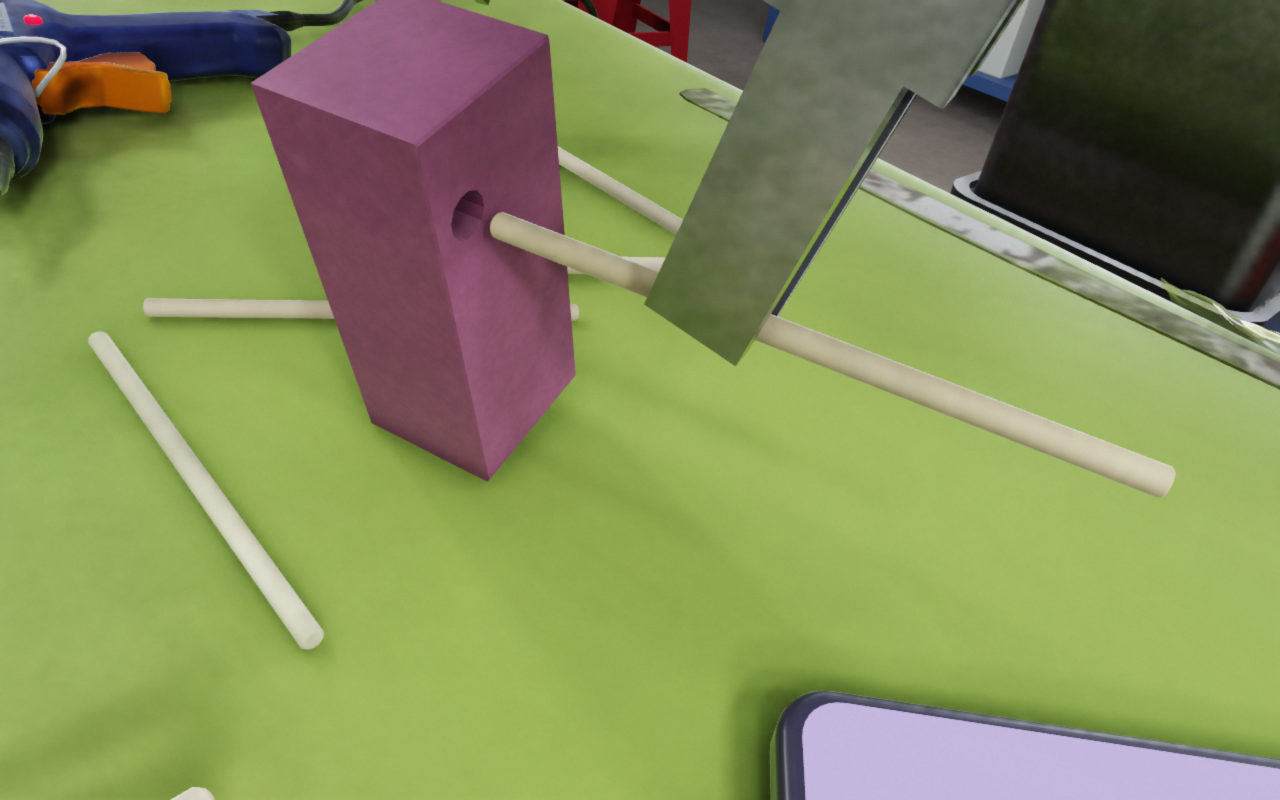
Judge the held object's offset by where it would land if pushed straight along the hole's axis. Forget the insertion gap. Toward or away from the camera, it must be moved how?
Toward the camera
